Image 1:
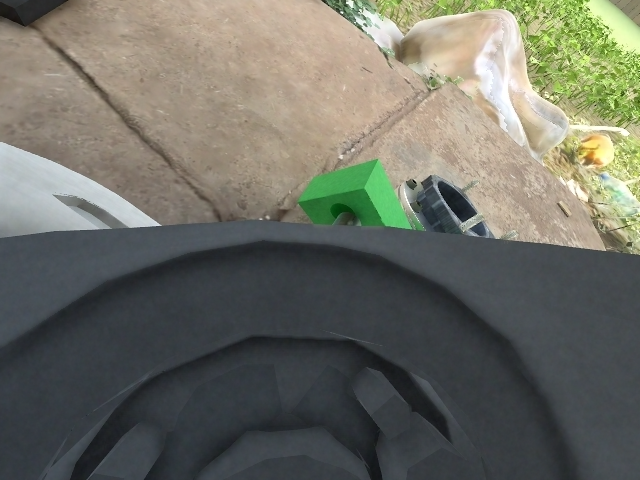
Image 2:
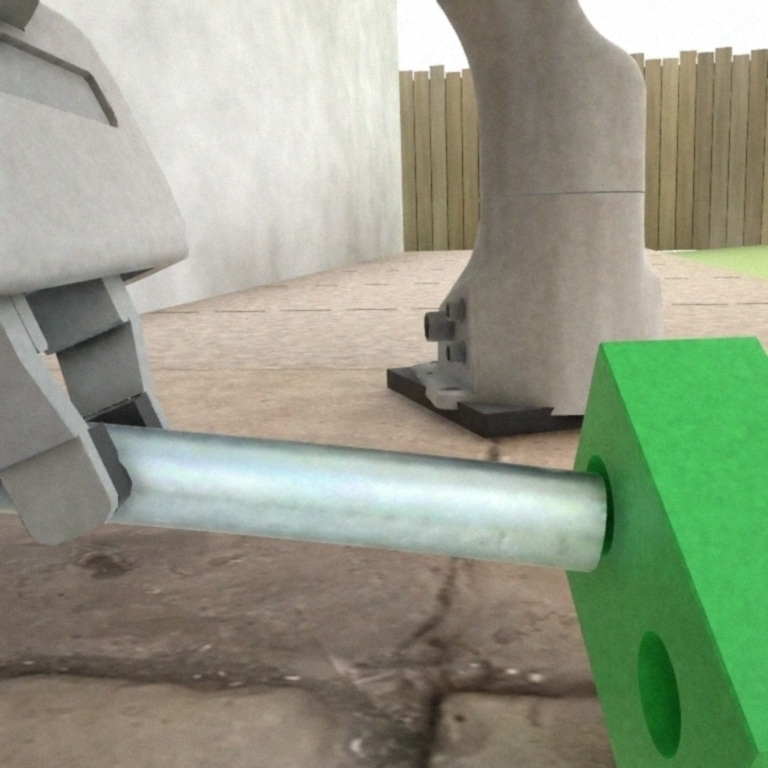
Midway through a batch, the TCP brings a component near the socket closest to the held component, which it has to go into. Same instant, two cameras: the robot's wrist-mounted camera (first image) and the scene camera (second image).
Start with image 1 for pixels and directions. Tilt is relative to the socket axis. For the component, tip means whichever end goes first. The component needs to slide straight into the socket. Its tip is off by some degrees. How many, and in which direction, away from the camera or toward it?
8.0 degrees, away from the camera.

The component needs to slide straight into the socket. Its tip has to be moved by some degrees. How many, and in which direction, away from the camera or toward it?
8.0 degrees, toward the camera.

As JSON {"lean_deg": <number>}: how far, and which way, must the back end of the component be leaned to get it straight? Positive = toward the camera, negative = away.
{"lean_deg": -8.0}

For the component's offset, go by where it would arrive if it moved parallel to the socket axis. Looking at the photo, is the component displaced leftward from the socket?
No

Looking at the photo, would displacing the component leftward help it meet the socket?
Yes

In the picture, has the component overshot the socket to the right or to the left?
It has overshot to the right.

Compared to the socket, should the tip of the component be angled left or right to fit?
Left.

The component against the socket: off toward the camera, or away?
away
